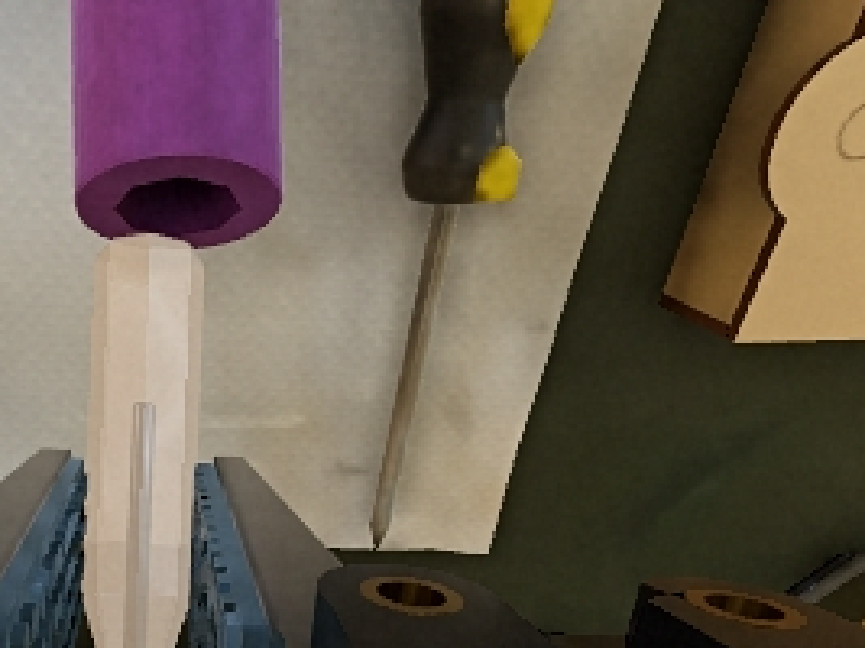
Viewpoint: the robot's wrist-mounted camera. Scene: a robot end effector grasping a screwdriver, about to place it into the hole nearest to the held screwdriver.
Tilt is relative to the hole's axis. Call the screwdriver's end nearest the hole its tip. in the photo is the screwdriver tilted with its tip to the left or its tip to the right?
right
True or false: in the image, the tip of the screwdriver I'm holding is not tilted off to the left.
True
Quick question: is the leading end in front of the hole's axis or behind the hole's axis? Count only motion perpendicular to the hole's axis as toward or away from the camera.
Behind
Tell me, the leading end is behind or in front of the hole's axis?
Behind
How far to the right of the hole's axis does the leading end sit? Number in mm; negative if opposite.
-4
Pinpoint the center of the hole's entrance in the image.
(178, 209)
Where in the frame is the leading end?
(150, 252)
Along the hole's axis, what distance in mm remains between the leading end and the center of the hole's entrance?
5 mm
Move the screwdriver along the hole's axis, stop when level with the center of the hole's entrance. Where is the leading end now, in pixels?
(149, 217)
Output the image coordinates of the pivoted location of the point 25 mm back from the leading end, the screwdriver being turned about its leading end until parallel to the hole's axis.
(153, 424)
